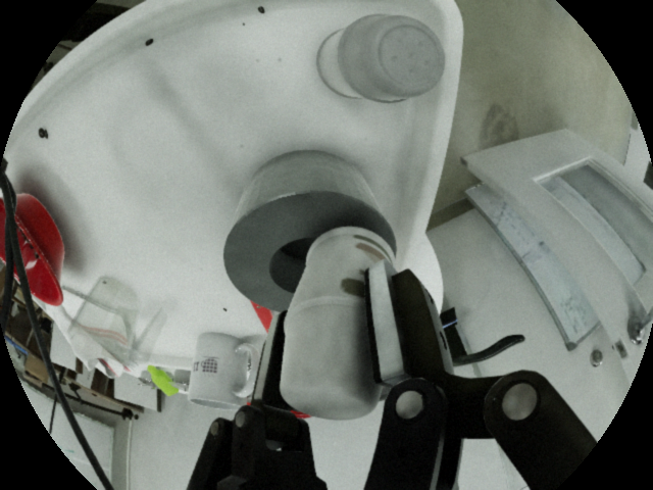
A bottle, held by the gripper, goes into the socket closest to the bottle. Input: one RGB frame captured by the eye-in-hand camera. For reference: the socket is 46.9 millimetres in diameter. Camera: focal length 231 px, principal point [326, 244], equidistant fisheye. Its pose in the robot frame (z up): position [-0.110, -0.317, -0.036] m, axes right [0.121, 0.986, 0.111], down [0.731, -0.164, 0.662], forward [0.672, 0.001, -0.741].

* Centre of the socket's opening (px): [311, 270]
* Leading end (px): [350, 266]
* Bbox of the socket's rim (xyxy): [269, 237, 353, 295]
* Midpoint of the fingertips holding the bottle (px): [339, 302]
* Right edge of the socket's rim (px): [353, 263]
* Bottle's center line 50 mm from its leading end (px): [336, 353]
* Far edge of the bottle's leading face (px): [351, 300]
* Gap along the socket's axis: 12.2 mm
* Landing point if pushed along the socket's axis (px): [346, 249]
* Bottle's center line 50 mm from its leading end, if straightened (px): [374, 366]
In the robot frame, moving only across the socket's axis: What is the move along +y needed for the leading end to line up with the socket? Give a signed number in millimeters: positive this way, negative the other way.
-20.3
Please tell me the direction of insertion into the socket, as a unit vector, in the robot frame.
[0.00, 0.00, -1.00]
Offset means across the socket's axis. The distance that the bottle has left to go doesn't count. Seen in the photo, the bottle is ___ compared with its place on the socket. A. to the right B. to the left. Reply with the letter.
A
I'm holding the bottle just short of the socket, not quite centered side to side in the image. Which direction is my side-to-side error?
Rightward.
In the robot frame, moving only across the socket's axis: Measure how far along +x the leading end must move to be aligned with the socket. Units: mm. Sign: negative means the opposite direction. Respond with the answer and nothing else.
+11.1
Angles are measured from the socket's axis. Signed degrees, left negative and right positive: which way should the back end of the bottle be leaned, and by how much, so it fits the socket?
+14°
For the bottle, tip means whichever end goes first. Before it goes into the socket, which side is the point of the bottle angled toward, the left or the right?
It's angled toward the right.
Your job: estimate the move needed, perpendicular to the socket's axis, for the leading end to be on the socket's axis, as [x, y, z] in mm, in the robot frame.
[11.1, -20.3, 0.0]
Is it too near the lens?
Yes
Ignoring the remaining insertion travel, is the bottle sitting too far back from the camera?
No.
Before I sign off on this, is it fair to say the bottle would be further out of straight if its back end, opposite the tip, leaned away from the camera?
No
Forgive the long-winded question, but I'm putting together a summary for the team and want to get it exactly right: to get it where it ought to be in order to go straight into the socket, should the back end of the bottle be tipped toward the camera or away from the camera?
Away
